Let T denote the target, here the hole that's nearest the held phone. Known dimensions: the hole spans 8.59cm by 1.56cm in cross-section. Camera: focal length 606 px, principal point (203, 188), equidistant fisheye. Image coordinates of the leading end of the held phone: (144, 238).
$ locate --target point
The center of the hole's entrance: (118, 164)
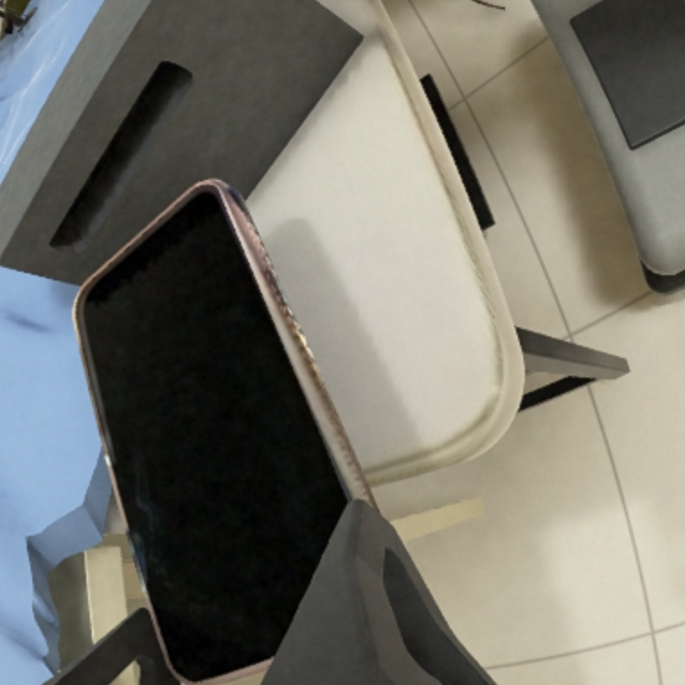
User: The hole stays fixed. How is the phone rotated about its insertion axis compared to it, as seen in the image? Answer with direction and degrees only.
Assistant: clockwise 10 degrees
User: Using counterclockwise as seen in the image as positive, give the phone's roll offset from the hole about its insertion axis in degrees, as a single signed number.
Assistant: -10
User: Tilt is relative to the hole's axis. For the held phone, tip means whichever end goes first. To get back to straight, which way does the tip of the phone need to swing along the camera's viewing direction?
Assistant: Away from the camera
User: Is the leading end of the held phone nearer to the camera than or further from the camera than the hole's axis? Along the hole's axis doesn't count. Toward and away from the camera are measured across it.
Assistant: Further
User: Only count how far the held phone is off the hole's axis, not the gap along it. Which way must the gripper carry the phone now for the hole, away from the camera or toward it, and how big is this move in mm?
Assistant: Toward the camera, 23.8 mm.
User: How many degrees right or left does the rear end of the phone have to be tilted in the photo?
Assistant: 6° right.
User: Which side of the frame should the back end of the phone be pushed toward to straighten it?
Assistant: Right
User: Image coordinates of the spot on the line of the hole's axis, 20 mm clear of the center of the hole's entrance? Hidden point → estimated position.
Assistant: (132, 196)
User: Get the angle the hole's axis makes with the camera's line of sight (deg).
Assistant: 36°
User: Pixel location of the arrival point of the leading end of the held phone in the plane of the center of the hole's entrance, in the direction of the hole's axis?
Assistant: (132, 212)
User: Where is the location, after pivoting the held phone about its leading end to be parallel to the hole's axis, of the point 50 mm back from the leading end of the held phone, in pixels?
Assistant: (191, 338)
